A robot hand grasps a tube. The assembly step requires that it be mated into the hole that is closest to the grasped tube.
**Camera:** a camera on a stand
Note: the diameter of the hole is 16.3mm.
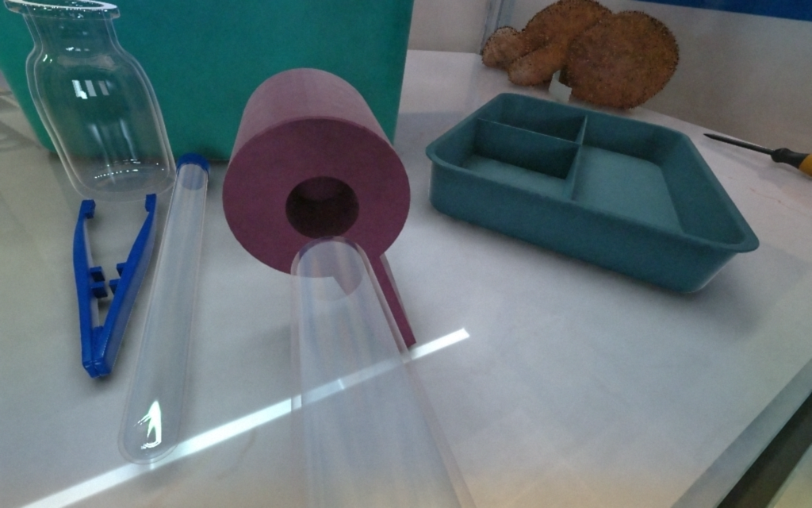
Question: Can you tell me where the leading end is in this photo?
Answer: (331, 271)

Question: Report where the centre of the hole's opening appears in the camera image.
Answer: (323, 209)

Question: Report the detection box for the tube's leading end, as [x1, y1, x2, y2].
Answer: [290, 235, 369, 304]

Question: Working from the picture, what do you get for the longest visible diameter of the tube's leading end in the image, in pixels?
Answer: 79 px

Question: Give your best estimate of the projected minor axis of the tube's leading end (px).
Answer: 68 px

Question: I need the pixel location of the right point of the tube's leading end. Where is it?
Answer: (369, 265)

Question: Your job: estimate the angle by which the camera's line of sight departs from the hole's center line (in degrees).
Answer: 31 degrees

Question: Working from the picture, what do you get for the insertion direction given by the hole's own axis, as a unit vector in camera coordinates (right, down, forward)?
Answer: [-0.25, -0.60, 0.76]

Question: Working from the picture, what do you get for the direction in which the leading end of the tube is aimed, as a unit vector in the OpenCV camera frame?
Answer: [-0.28, -0.41, 0.87]

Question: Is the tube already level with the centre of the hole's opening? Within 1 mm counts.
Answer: no

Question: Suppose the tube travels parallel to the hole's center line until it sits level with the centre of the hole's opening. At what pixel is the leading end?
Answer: (321, 207)

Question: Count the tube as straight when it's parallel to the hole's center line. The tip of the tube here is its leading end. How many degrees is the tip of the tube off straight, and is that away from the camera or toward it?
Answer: 13°, away from the camera

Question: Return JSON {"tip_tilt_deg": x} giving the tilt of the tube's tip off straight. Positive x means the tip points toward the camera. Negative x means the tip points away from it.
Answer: {"tip_tilt_deg": -13}
